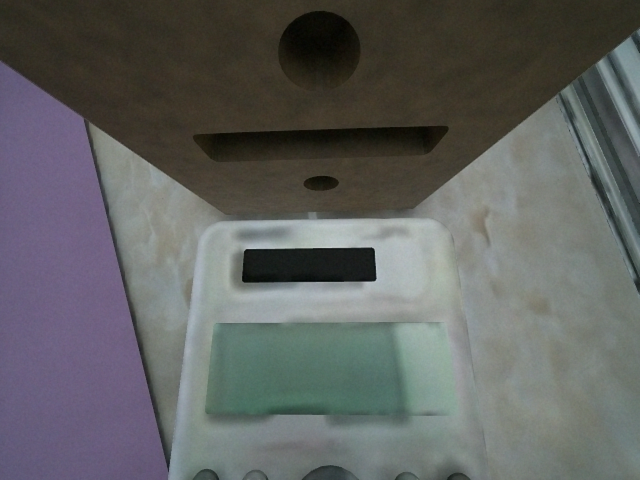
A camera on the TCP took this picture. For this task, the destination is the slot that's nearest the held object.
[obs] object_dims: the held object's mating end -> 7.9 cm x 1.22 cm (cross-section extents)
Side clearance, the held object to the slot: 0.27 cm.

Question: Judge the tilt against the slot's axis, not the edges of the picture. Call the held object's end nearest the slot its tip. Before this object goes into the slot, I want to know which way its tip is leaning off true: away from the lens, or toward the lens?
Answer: Away from the lens

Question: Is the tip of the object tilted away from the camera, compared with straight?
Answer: Yes
